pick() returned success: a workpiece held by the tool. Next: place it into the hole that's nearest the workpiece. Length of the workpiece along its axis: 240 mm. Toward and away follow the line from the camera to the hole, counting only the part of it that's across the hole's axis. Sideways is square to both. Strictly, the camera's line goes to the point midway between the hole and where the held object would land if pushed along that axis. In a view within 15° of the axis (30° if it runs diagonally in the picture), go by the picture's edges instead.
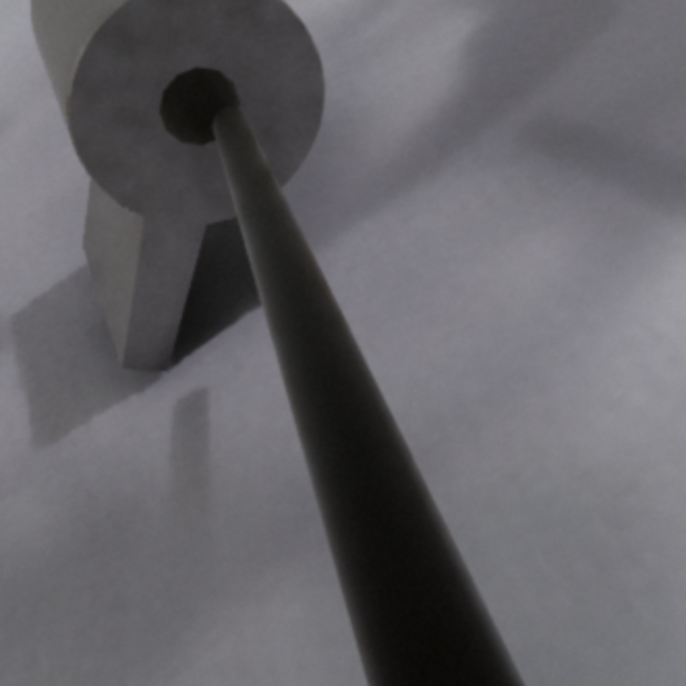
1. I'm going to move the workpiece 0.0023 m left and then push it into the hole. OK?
No. Swing the workpiece's rear end 2.4 degrees right and 13.3 degrees farther from the camera, pivoting on its leading end. Then make that move, and push it straight in.

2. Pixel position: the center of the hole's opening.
(199, 106)

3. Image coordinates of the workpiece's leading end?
(229, 123)

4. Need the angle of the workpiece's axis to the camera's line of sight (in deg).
12.4 degrees

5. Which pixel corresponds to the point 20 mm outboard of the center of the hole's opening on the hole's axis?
(233, 166)

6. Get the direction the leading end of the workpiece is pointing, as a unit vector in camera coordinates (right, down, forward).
[-0.14, -0.40, 0.90]

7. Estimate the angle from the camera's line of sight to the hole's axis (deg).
24.4 degrees

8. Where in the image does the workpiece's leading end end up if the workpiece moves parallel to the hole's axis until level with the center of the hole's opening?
(213, 96)
